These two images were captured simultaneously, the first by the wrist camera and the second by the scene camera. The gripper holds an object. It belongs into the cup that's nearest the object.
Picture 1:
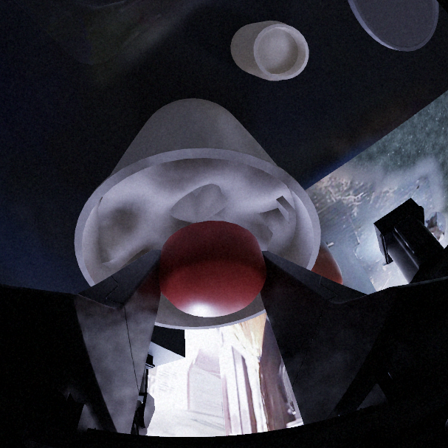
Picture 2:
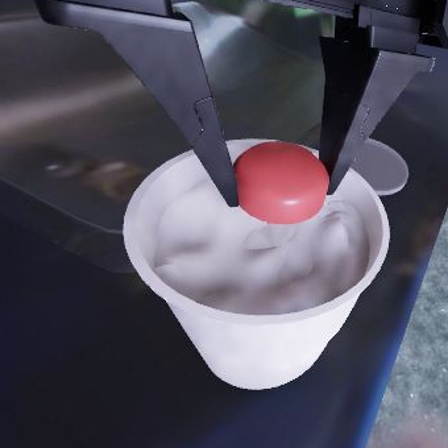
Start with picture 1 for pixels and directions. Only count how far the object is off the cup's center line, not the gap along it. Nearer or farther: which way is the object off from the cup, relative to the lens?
Nearer
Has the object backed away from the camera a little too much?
No
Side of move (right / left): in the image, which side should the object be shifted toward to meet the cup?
Left
